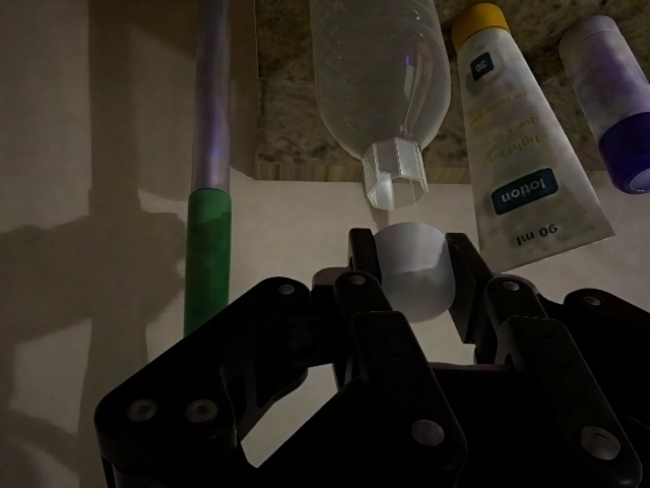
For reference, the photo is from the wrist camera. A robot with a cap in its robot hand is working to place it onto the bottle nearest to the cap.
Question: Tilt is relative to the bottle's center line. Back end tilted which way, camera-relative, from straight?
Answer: Toward the camera.
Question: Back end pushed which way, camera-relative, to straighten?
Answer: Away from the camera.
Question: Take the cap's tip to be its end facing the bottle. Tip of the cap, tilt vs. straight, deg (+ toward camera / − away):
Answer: -15°
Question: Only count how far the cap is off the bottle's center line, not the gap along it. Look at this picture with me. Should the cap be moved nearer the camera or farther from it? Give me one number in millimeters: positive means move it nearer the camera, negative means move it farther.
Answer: -1.8 mm
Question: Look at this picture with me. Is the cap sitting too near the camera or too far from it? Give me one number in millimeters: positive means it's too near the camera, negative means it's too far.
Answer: +1.8 mm
